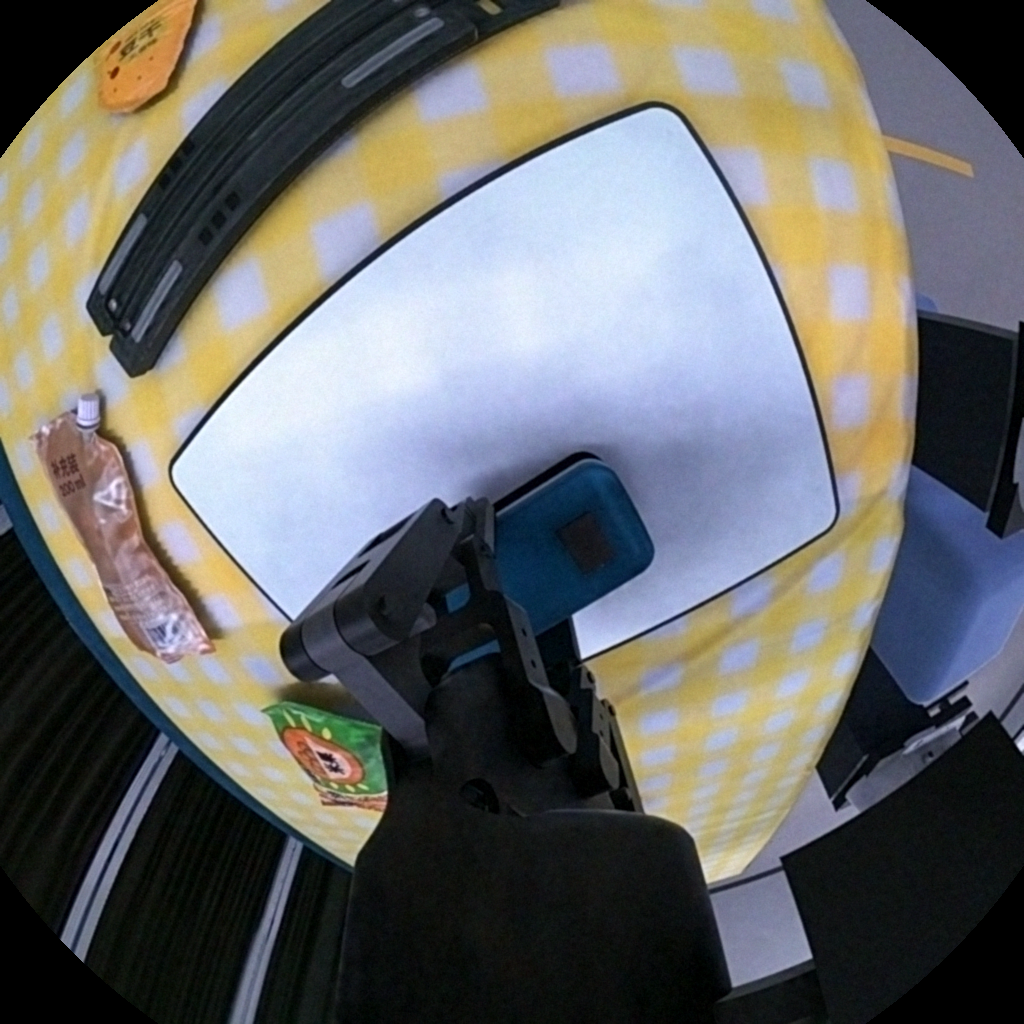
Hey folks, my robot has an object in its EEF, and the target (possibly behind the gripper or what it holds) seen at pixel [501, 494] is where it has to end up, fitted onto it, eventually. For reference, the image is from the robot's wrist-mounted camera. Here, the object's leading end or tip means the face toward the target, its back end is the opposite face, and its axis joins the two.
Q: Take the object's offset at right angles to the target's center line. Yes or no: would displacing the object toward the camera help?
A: Yes
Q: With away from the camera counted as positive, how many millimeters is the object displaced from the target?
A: 26.5 mm
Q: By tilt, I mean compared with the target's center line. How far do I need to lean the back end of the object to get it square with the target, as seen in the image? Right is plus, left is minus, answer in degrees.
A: -7°
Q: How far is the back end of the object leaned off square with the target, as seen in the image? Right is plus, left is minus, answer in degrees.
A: 7°
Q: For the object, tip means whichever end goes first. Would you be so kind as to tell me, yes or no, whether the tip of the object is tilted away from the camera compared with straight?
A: Yes
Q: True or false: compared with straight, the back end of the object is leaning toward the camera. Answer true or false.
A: true
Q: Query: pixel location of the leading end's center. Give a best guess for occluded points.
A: [509, 559]
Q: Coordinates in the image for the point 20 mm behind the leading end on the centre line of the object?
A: [514, 584]
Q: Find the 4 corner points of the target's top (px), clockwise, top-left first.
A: [160, 472], [670, 92], [843, 523], [409, 726]
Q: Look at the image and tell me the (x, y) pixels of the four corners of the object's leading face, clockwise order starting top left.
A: [372, 580], [590, 441], [642, 537], [444, 652]
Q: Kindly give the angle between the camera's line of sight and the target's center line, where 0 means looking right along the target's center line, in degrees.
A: 25°
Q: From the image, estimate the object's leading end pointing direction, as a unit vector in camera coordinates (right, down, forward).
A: [-0.11, -0.41, 0.91]
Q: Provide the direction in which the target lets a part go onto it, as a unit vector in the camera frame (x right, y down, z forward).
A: [0.01, -0.46, 0.89]
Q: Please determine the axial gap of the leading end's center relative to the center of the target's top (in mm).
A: 11.1 mm
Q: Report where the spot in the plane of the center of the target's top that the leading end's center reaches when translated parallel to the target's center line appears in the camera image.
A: [509, 546]
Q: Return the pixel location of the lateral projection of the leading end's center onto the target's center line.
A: [500, 505]
